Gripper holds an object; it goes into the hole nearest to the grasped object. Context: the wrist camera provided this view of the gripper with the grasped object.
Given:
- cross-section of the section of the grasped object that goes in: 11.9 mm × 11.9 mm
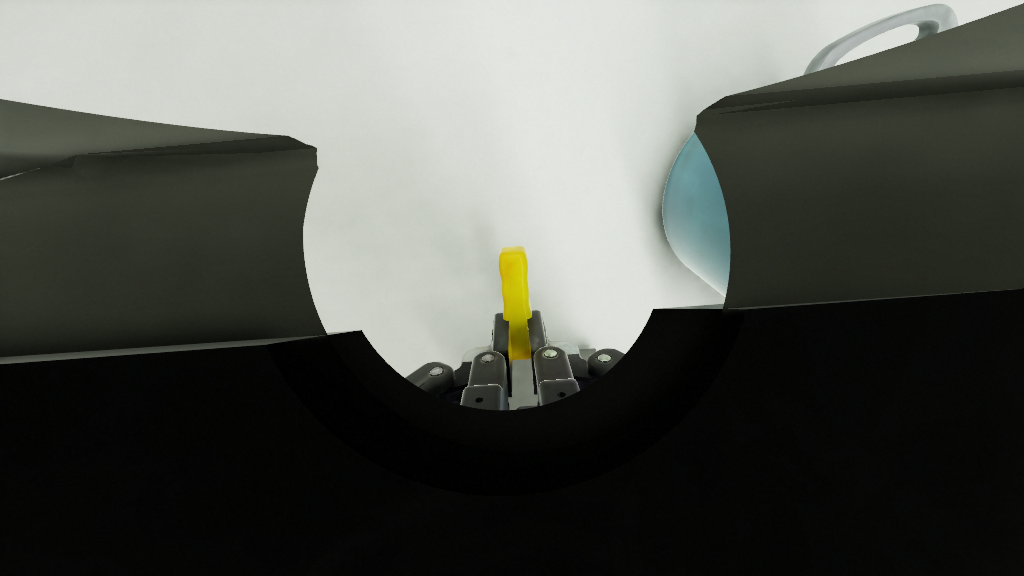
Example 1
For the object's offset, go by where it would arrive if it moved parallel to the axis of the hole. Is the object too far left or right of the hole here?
left
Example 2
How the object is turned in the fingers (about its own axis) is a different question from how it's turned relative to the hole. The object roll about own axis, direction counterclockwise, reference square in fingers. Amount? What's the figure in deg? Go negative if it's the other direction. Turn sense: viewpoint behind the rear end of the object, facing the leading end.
-3
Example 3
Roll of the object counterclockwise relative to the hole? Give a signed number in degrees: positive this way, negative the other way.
-1
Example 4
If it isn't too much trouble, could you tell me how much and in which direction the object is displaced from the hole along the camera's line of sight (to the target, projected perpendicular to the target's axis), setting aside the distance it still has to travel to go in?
3.5 mm away from the camera
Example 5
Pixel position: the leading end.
(520, 355)
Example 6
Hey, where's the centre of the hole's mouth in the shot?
(531, 416)
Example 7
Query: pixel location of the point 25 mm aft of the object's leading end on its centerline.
(517, 308)
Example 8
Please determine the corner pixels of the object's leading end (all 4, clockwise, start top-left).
(510, 349), (532, 348), (532, 361), (509, 362)
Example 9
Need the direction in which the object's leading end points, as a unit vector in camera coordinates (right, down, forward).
[0.08, 0.91, 0.40]
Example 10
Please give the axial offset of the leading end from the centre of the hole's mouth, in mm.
34.5
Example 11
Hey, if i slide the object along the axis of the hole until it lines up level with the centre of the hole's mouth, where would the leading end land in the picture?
(525, 412)
